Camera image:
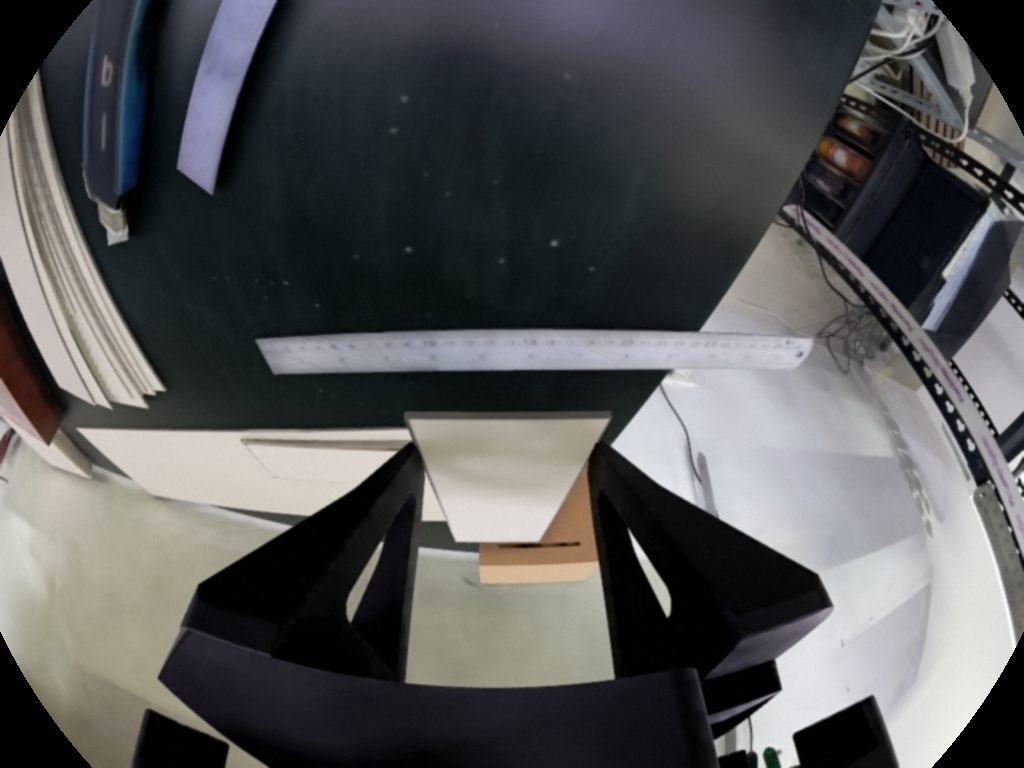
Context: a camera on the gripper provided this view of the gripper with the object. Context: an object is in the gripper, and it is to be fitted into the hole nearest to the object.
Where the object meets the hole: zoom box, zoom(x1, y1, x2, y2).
zoom(320, 260, 620, 560)
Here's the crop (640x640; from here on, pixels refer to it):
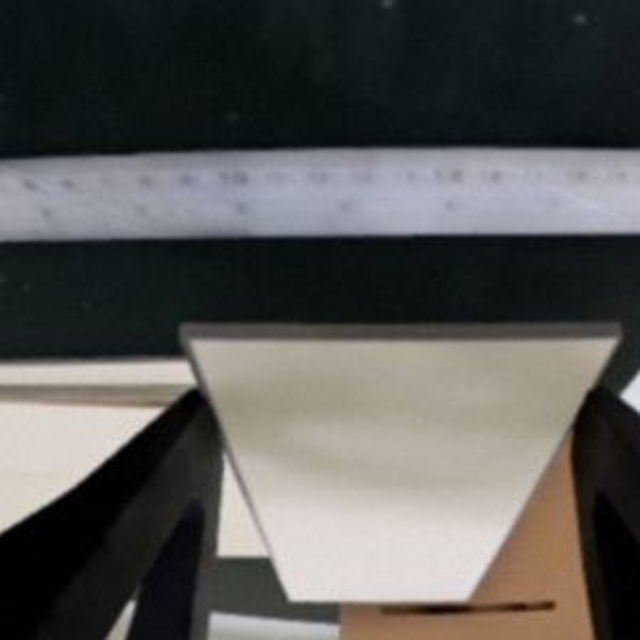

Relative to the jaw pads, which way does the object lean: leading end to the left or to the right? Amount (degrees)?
2° left

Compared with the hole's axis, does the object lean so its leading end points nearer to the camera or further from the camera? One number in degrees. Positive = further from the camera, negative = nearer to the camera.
8

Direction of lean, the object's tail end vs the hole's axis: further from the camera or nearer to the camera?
Nearer

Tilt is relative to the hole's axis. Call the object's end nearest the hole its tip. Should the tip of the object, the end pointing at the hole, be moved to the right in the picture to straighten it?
Yes

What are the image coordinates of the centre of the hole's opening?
(469, 609)

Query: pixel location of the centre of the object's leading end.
(378, 599)

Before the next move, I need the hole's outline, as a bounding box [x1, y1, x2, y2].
[380, 601, 555, 614]

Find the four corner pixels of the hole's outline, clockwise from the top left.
(380, 606), (555, 601), (555, 609), (380, 614)

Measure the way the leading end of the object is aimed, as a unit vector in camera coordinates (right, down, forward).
[-0.05, 0.55, 0.83]

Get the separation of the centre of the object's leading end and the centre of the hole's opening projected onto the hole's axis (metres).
0.0042

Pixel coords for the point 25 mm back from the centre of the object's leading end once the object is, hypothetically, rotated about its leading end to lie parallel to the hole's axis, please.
(380, 570)

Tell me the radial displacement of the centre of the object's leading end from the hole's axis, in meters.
0.0268
